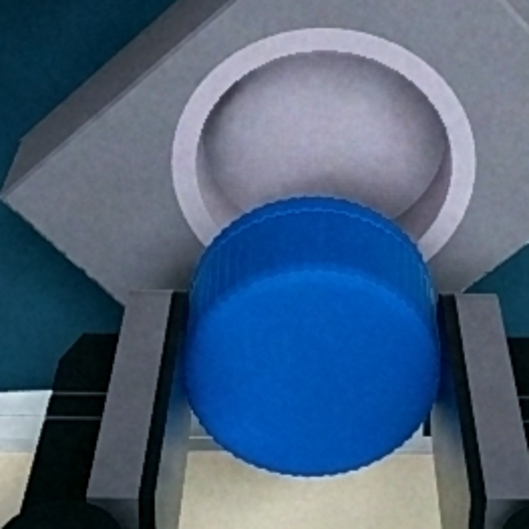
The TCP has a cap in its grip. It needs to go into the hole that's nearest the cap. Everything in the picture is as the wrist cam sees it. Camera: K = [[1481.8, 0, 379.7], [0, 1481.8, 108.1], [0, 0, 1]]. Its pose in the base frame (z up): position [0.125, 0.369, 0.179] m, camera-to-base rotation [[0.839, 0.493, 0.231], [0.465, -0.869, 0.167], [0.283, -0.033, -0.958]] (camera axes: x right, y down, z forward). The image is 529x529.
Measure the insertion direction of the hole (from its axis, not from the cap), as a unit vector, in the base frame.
[-0.03, 0.51, -0.86]
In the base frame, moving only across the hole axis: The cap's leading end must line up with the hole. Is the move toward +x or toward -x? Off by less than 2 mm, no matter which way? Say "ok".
-x
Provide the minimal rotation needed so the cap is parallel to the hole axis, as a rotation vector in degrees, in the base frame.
[1, -1, -1]
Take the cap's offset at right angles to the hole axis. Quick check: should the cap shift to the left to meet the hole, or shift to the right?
It should shift to the right.
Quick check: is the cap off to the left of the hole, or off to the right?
It's off to the left.
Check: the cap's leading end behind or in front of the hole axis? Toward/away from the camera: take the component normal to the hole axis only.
Behind
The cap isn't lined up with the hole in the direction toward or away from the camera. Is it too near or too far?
Too far
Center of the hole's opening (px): (324, 168)
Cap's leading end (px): (311, 301)
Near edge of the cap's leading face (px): (313, 194)
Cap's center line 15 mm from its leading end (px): (313, 372)
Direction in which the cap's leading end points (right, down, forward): [-0.05, -0.43, 0.90]
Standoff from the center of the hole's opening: 4.0 mm
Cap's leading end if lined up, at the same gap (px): (324, 183)
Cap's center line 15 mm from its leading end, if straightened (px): (310, 372)
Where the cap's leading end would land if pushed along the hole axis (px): (312, 284)
